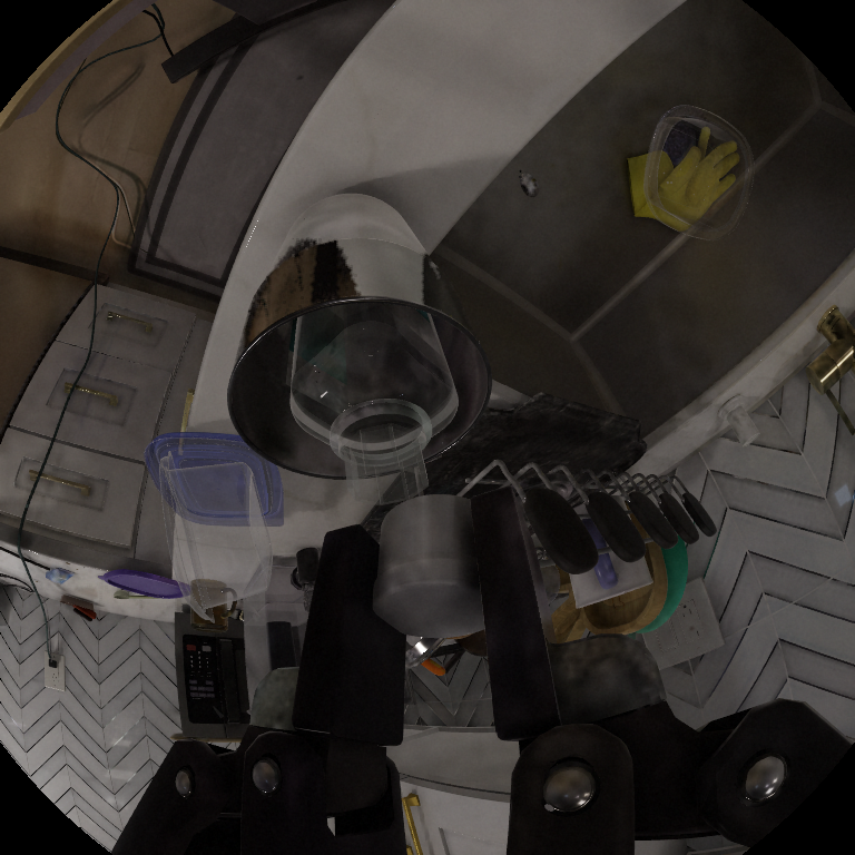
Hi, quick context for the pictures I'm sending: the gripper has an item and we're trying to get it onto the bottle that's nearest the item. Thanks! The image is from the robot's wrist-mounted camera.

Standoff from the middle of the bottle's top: 11.8 mm

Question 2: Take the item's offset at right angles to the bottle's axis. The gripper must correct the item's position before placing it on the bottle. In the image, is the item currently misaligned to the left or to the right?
To the right

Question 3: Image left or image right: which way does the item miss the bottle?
Image right

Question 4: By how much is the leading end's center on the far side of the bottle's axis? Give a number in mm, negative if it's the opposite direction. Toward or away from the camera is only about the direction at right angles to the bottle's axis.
0.5
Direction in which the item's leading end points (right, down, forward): [0.00, -0.59, 0.81]

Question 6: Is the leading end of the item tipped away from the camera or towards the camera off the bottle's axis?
Away
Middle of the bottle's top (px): (389,487)
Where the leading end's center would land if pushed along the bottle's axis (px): (426,481)

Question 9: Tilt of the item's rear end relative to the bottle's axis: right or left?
Left

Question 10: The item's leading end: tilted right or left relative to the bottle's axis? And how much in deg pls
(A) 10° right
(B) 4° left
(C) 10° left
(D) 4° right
A
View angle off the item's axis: 52°
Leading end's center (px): (438,532)
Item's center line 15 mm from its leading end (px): (439,597)
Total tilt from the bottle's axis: 21°
